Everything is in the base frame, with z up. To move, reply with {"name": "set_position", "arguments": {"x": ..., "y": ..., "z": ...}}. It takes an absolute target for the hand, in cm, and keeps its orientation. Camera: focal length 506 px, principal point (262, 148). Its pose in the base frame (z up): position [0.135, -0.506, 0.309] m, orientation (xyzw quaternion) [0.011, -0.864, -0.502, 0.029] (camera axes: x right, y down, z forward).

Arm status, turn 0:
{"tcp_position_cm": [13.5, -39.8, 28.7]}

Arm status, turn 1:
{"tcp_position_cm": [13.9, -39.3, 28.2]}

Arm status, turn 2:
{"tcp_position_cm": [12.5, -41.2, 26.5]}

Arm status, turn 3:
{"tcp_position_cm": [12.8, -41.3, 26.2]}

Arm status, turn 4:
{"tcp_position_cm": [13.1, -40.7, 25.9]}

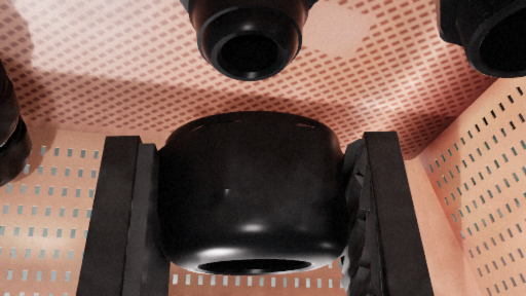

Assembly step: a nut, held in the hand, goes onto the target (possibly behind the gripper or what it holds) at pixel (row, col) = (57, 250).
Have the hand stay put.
{"name": "set_position", "arguments": {"x": 13.1, "y": -40.7, "z": 25.9}}

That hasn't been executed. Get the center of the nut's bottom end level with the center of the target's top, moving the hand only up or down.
{"name": "set_position", "arguments": {"x": 13.1, "y": -40.7, "z": 23.1}}
